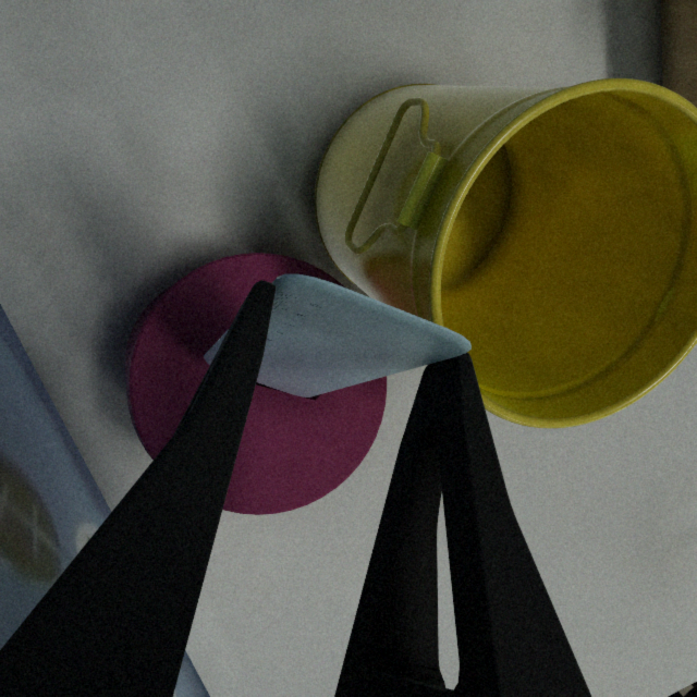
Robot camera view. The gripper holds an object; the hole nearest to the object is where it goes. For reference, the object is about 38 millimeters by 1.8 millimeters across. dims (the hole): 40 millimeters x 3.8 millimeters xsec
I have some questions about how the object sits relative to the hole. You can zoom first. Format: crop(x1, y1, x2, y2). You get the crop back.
crop(90, 220, 380, 510)
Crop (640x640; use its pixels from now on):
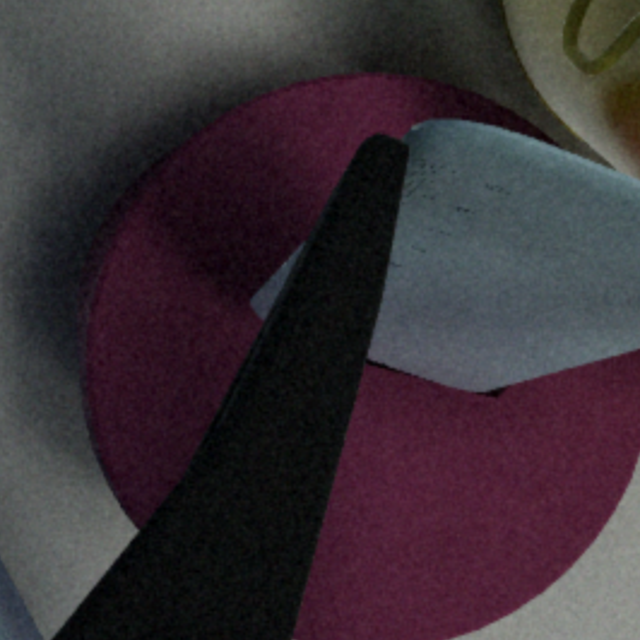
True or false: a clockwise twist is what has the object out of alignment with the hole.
True
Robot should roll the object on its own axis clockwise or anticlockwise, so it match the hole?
anticlockwise
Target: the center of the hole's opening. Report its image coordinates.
(389, 357)
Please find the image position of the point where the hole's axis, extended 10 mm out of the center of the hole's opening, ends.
(403, 355)
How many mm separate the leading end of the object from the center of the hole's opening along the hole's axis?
Unclear when looking along the axis: probably 0 to 18 mm. A side view would settle it.
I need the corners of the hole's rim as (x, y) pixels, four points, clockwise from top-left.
(266, 311), (510, 378), (504, 401), (260, 335)
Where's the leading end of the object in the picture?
(364, 353)
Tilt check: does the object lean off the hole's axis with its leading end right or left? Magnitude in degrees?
right, 1°
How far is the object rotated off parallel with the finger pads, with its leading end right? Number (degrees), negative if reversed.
0
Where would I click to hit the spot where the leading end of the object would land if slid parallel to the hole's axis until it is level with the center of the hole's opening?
(355, 354)
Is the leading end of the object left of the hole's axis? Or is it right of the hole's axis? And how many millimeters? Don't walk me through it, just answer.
left, 5.3 mm
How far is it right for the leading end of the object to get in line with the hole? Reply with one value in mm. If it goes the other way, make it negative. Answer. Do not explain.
5.3
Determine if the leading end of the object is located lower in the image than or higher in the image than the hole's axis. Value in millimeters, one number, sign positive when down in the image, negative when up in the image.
-0.4
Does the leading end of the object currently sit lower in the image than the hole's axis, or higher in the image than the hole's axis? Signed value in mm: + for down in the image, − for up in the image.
-0.4
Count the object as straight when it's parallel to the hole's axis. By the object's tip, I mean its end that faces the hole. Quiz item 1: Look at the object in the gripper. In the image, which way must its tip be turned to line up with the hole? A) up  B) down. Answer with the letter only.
A
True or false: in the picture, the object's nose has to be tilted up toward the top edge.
True
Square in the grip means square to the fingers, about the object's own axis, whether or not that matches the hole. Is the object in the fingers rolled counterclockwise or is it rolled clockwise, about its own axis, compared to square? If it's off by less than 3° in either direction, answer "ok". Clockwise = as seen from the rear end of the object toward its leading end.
ok
